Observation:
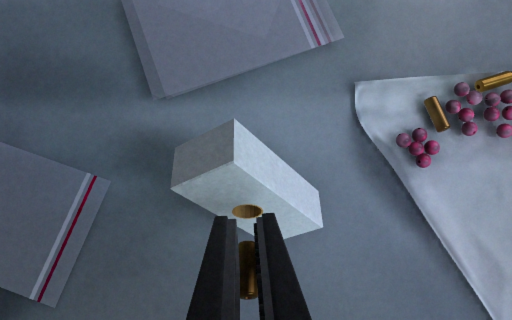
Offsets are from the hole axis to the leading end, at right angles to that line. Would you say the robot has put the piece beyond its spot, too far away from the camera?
No
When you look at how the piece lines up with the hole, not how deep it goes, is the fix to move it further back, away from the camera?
Yes
